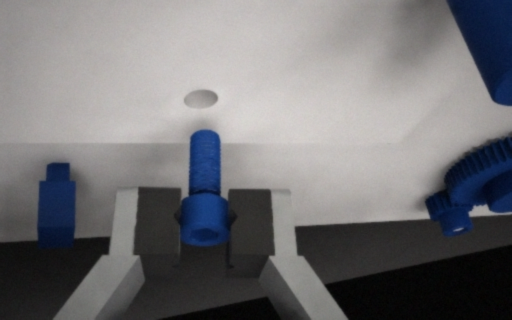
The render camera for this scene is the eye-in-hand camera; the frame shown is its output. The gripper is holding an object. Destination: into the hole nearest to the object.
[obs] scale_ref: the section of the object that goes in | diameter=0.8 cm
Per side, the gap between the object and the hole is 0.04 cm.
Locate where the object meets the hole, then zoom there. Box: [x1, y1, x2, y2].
[100, 30, 300, 230]
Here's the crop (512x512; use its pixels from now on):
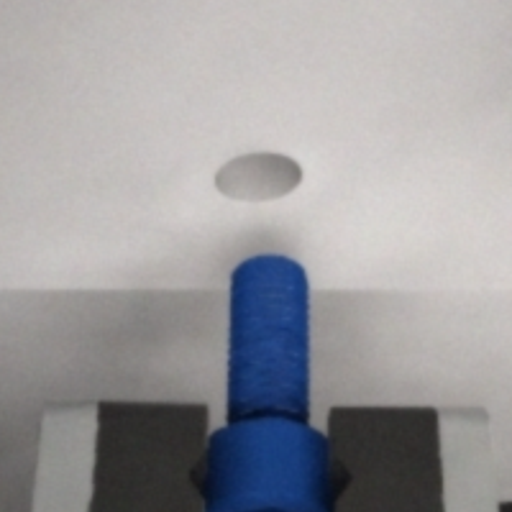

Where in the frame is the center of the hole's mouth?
(258, 179)

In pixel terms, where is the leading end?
(269, 278)

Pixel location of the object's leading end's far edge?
(272, 300)

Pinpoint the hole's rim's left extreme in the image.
(215, 184)

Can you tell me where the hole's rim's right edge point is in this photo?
(301, 174)

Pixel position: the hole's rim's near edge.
(255, 154)

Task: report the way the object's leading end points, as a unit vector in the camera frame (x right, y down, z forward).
[-0.05, -0.83, 0.56]

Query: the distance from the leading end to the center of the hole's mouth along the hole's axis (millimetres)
10.4

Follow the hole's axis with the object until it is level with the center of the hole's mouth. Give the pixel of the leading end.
(259, 195)

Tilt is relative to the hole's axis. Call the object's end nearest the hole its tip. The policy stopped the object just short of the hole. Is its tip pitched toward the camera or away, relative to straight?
Its tip is pitched away from the camera.

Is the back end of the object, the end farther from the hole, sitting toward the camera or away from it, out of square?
Toward the camera

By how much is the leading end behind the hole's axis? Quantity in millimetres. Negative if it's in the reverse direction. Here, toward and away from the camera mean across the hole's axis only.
3.0

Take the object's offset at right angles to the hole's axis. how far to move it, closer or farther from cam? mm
closer, 3.0 mm

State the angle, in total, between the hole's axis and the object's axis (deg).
9
